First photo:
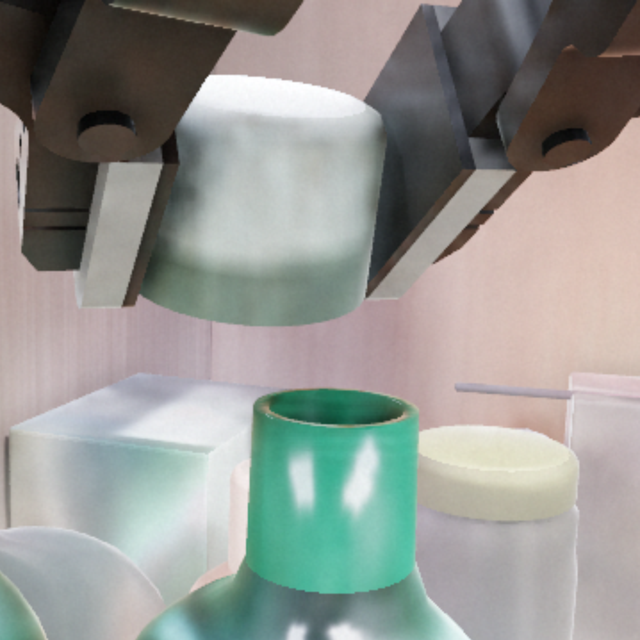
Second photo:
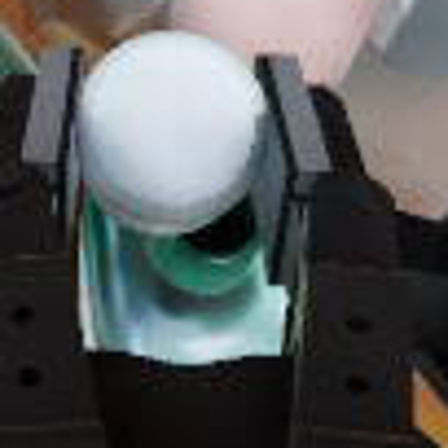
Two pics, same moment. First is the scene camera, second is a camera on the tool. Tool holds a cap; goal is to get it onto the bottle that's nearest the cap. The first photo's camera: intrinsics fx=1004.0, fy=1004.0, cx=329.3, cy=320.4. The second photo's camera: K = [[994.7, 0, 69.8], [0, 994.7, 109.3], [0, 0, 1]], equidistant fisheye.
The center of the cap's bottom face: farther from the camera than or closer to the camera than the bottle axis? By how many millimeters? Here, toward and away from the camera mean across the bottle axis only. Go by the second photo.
Farther, 2.1 mm
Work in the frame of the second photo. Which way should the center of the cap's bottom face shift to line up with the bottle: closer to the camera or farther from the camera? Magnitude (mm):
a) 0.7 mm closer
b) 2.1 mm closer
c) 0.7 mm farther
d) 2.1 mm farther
b
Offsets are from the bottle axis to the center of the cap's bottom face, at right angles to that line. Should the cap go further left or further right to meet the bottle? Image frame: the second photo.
right
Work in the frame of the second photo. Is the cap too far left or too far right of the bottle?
left
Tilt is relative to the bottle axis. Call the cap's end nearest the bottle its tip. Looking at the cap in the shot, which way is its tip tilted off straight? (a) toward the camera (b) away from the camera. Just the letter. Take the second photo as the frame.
b
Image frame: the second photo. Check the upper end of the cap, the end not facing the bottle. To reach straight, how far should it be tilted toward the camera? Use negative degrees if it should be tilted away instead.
-13°
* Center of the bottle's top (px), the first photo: (336, 407)
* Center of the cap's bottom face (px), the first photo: (247, 279)
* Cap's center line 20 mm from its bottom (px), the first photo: (261, 126)
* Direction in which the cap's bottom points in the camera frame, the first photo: [-0.12, 0.92, 0.38]
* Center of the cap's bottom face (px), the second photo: (164, 148)
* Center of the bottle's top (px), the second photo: (215, 208)
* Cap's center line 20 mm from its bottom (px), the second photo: (172, 128)
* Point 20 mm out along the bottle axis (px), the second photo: (229, 170)
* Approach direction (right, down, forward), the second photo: [0.01, 0.42, 0.91]
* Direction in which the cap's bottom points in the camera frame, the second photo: [0.03, 0.19, 0.98]
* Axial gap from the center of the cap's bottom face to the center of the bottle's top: 16.5 mm
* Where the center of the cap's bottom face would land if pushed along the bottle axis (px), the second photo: (157, 181)
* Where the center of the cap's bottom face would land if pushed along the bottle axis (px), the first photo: (244, 402)
